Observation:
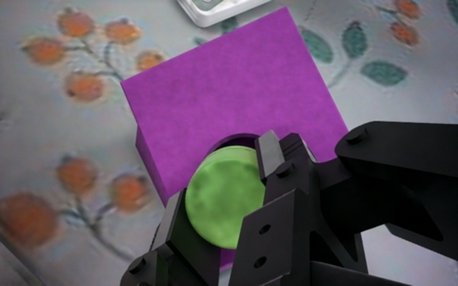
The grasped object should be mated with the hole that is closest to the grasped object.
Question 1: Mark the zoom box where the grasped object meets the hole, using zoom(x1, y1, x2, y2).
zoom(110, 70, 320, 280)
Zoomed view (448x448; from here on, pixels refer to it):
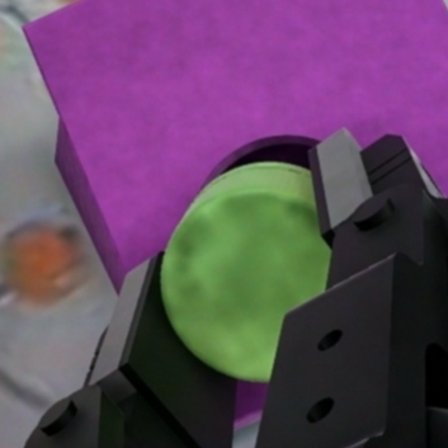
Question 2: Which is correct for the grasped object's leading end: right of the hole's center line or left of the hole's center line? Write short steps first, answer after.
Leading end at (271, 254), hole at (286, 231)
Gap along the axis ≈ 13.3 mm
Pushed straight in, it lands at (276, 257)
Its miss has a component of 10.5 px left
Scale that way ≈ 5.73 px/mm
Offset = 10.5 / 5.73 = 1.8 mm
Answer: left
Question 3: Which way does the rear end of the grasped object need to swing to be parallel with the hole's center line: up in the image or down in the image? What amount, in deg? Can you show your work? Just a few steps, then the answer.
Leading end at (271, 254)
10 mm back along its center line: (265, 273)
If it were straight, that would be at (268, 252)
The difference has a component of 21.5 px down in the image
At about 6.7 px/mm, that's 21.5 / 6.7 = 3.2 mm
Its rear end leans asin(3.2 / 10) = 19° that way, so its leading end points up in the image
Answer: 19 deg up
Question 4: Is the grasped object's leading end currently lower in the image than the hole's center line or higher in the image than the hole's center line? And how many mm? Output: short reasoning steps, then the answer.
Leading end at (271, 254), hole at (286, 231)
Gap along the axis ≈ 13.3 mm
Pushed straight in, it lands at (276, 257)
Its miss has a component of 25.9 px down in the image
Scale that way ≈ 5.75 px/mm
Offset = 25.9 / 5.75 = 4.5 mm
Answer: 4.5 mm lower
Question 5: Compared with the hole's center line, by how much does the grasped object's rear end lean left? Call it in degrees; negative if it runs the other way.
2
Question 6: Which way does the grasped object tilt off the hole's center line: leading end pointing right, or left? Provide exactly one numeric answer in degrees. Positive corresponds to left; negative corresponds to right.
-2
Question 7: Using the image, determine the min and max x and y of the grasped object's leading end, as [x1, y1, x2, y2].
[178, 161, 367, 343]
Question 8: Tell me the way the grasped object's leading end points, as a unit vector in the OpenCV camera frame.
[0.11, -0.19, 0.98]
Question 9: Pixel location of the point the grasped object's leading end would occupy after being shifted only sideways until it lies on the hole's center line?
(283, 226)
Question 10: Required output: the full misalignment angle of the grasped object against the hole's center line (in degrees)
19
